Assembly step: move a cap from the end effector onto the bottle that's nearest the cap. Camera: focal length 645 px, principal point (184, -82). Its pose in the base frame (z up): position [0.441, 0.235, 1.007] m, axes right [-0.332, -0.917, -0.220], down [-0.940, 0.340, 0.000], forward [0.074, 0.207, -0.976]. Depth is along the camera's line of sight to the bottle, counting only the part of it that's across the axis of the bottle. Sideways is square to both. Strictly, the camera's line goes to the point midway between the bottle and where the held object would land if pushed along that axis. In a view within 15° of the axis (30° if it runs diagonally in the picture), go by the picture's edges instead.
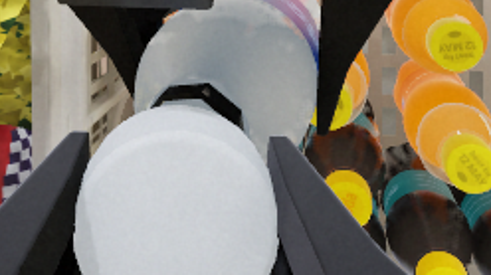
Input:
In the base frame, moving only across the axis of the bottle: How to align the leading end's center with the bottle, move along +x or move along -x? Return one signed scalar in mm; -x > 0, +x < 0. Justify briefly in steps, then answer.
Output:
Move right ≈ -2.9 mm, along [-0.76, -0.65, 0.00]
Move to the far side ≈ 9.1 mm, along [-0.65, 0.76, 0.00]
x: -2.9 × -0.76 + 9.1 × -0.65 = -3.7 mm
Answer: 3.7

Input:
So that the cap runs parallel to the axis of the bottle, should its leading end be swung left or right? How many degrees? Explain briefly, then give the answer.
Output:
Leading end at (177, 196)
10 mm back along its center line: (175, 228)
If it were straight, that would be at (161, 225)
The difference has a component of 14.5 px right
At about 7.13 px/mm, that's 14.5 / 7.13 = 2.0 mm
Its tail end leans asin(2.0 / 10) = 12° that way, so its leading end points left
Answer: 12° right

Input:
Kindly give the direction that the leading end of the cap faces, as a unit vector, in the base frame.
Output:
[0.11, 0.19, -0.98]

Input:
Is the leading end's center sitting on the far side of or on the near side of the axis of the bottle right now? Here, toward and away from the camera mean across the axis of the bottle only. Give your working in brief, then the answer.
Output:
Leading end at (177, 196), bottle at (188, 145)
Gap along the axis ≈ 40.7 mm
Pushed straight on, it lands at (219, 118)
Its miss has a component of 39.4 px to the near side
Scale that way ≈ 4.34 px/mm
Offset = 39.4 / 4.34 = 9.1 mm
Answer: near side
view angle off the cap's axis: 25°
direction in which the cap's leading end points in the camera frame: [0.01, -0.04, 1.00]
